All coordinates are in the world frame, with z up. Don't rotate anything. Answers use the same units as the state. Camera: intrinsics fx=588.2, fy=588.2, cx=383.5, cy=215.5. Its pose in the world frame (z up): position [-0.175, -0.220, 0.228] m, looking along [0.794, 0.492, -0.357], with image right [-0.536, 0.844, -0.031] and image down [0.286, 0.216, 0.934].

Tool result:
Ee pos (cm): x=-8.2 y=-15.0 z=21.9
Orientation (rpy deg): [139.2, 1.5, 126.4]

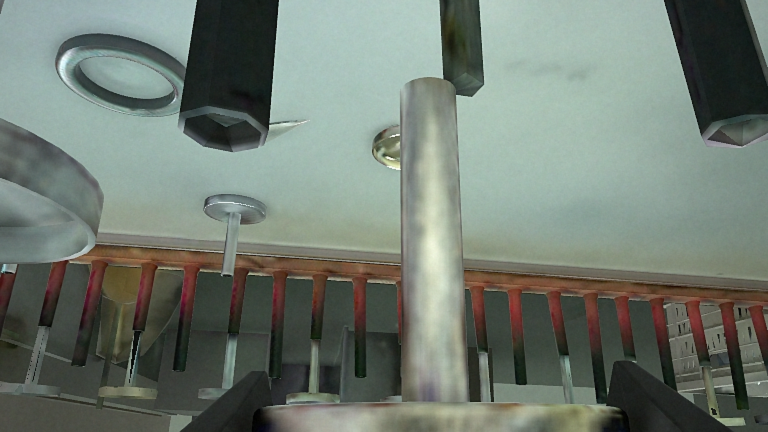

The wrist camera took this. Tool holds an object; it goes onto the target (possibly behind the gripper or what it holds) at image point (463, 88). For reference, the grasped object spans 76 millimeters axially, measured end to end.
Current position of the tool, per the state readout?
x=-8.2 y=-15.0 z=21.9

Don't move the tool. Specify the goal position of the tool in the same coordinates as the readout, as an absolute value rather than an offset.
x=-8.2 y=-15.0 z=21.9

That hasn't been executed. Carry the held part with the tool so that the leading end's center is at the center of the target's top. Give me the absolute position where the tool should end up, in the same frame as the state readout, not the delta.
x=-8.7 y=-14.4 z=21.8
